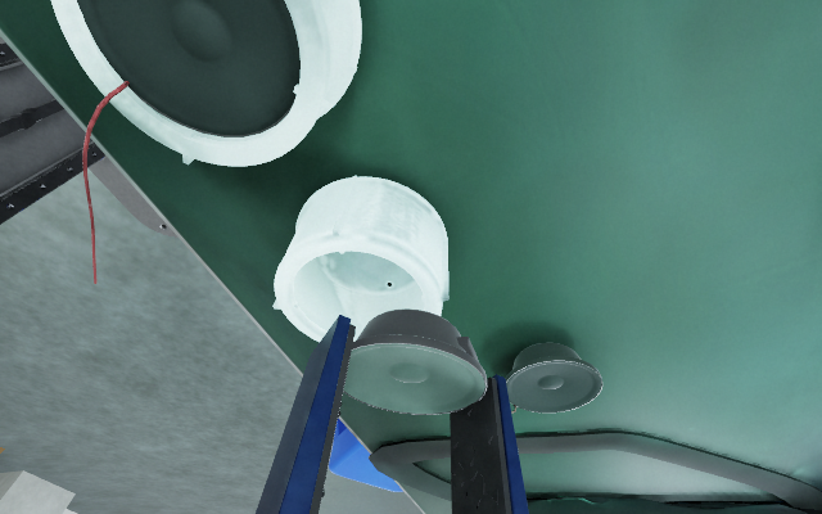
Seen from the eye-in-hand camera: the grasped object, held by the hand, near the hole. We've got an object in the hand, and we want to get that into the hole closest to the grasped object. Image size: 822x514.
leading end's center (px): (413,332)
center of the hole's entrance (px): (357,304)
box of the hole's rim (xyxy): [291, 252, 424, 345]
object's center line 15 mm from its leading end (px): (408,371)
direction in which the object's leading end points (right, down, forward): [0.10, -0.72, 0.68]
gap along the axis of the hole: 7.8 mm
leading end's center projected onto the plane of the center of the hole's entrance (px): (414,316)

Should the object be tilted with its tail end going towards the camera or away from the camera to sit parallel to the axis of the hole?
towards

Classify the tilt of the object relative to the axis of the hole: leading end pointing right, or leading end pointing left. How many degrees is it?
right, 1°

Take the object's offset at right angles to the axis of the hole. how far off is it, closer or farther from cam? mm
farther, 2.2 mm
